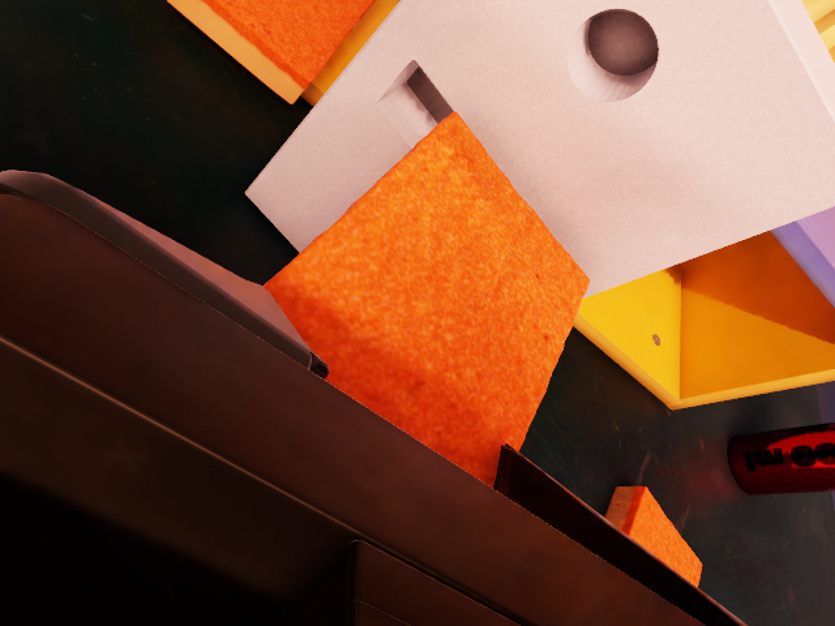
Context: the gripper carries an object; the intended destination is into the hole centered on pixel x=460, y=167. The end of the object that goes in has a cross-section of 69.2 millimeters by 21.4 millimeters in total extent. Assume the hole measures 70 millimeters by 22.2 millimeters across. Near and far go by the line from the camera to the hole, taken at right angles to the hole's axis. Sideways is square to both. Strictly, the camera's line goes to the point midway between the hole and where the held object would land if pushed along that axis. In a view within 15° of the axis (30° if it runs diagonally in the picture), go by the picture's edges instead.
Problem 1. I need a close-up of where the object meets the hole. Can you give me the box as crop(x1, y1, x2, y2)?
crop(290, 0, 800, 510)
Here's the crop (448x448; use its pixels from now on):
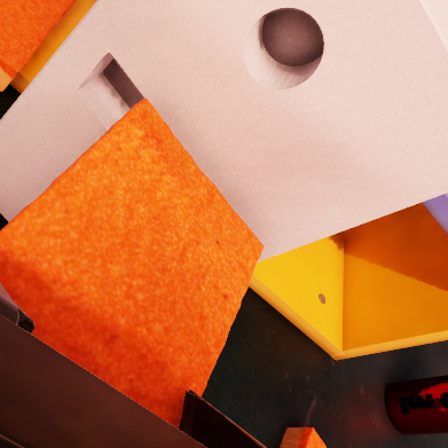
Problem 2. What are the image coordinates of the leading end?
(188, 188)
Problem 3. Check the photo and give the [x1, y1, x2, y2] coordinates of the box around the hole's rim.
[73, 51, 226, 226]
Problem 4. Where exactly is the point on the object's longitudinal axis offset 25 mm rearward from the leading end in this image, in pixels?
(162, 226)
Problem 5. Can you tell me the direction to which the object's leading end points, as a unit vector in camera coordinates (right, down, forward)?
[0.46, -0.62, 0.64]
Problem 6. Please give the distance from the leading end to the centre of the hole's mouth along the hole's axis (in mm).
9
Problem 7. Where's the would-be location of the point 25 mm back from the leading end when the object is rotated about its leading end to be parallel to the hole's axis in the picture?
(161, 226)
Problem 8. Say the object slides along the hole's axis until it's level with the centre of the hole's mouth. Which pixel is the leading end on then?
(197, 176)
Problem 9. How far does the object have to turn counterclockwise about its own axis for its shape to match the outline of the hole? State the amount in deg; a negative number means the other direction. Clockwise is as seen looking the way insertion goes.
-1
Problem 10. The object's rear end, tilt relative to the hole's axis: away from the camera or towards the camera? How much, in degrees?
1 degree towards
